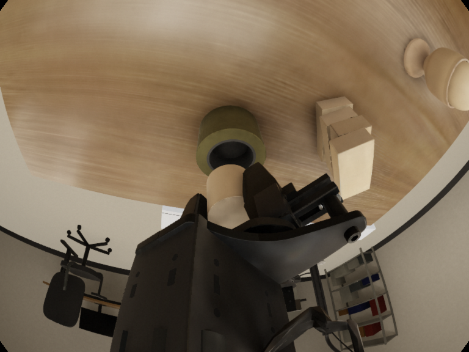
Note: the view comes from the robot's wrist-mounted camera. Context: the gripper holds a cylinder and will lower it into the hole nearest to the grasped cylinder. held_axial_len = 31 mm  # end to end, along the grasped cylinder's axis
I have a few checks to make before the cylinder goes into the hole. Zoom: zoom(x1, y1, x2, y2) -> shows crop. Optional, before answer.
zoom(140, 110, 290, 260)
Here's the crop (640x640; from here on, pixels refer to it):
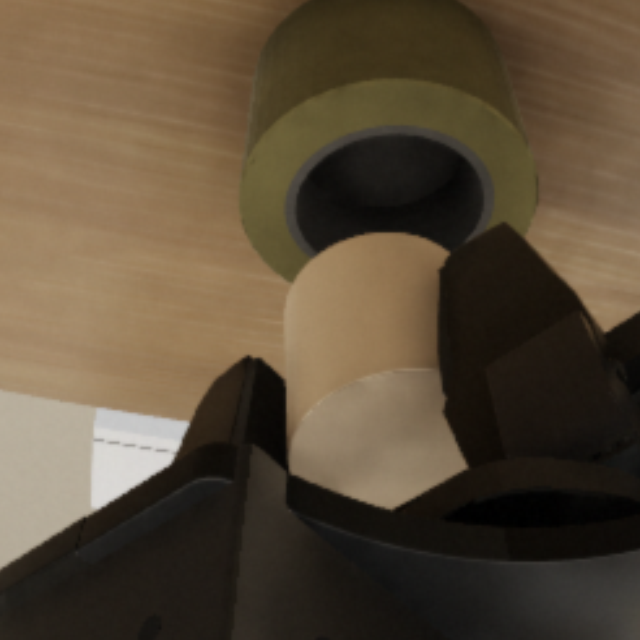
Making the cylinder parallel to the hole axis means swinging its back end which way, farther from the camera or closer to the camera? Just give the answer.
farther
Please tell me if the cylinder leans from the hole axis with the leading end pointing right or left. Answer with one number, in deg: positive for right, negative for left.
-3
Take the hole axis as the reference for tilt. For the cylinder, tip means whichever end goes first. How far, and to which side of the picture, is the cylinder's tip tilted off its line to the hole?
3° to the left
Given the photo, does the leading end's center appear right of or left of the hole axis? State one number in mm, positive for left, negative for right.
+2.9
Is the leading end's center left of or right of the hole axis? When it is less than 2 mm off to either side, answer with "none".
left
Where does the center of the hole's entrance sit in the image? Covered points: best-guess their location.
(389, 208)
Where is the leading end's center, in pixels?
(379, 310)
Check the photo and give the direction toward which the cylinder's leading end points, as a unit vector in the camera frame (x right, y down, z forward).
[-0.12, -0.57, 0.82]
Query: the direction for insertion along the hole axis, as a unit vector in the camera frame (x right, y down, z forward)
[-0.07, -0.72, 0.69]
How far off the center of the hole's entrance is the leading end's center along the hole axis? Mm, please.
23.0 mm
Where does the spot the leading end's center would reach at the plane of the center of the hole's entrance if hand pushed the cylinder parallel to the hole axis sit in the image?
(372, 209)
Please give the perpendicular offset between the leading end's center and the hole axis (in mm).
2.9 mm
